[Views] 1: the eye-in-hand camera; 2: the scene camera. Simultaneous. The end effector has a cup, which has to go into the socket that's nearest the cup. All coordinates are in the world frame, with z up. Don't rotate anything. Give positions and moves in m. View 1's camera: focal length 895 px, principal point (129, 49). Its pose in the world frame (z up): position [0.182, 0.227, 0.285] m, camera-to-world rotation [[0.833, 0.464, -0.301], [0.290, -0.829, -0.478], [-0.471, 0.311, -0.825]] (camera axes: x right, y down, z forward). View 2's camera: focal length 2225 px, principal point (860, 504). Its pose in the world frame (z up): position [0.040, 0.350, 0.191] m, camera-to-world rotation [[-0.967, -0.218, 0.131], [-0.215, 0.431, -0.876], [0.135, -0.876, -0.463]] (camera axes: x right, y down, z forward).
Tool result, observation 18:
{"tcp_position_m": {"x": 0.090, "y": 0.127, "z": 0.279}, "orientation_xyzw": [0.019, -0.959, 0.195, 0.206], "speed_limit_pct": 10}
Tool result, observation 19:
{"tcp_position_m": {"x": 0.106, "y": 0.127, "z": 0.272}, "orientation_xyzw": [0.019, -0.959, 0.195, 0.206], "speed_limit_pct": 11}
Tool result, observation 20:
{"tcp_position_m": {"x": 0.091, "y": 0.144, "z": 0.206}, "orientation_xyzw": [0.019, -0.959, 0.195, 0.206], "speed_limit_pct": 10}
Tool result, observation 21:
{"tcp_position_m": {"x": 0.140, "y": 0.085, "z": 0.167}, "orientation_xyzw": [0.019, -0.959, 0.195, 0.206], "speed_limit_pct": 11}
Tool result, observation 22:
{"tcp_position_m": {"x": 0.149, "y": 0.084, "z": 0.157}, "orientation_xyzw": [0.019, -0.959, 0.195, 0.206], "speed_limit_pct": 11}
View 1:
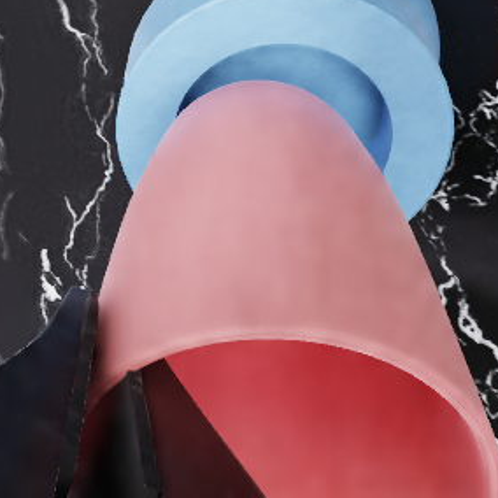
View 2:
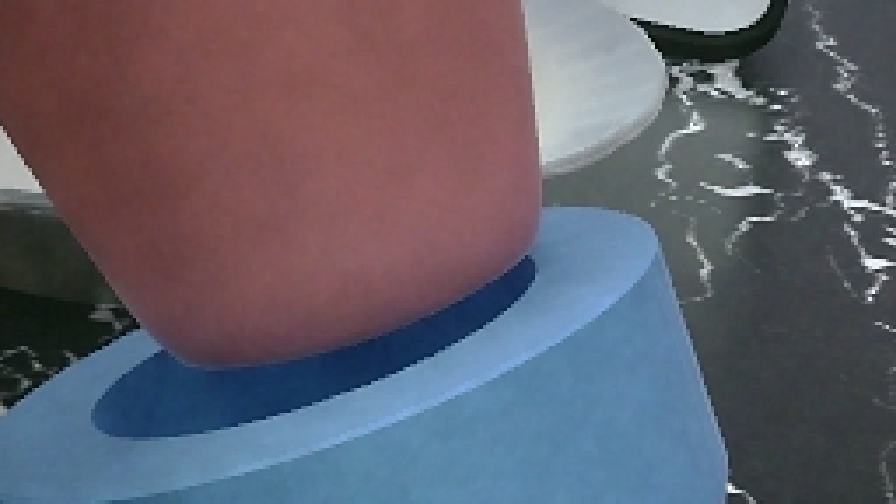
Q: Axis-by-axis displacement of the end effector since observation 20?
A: {"x": 0.058, "y": -0.060, "z": -0.049}
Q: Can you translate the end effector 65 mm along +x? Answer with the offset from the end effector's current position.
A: {"x": 0.065, "y": 0.000, "z": 0.000}
